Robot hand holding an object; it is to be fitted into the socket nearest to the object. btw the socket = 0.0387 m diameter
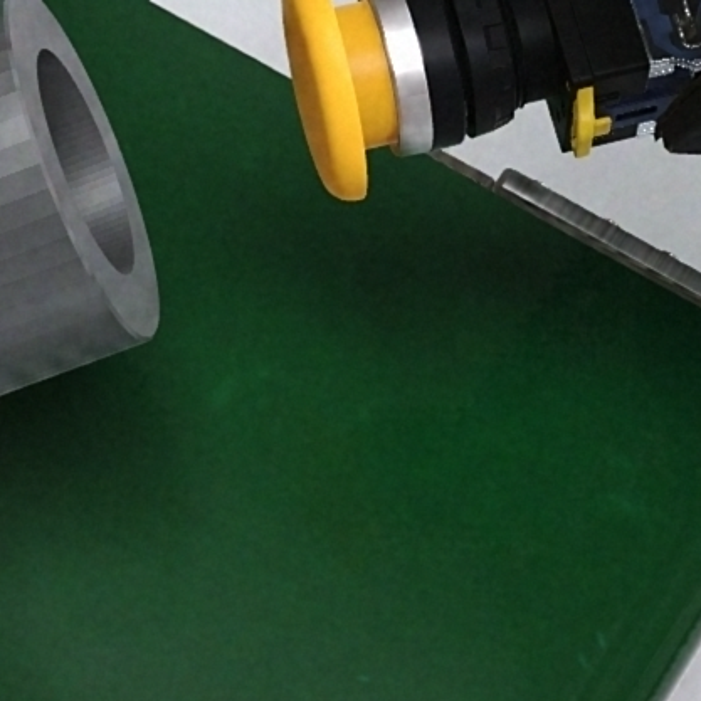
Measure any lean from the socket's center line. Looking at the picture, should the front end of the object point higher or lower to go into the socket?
lower
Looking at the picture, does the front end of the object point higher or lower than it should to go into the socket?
higher
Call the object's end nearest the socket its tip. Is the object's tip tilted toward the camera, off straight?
Yes.
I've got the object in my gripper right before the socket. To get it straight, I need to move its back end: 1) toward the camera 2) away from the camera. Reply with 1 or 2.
1
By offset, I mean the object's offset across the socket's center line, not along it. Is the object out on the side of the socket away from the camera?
No
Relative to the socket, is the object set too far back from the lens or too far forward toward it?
Too far forward toward the lens, 4.2 mm.
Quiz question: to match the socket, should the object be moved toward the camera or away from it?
Away from it
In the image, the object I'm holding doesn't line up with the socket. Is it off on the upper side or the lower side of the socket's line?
lower
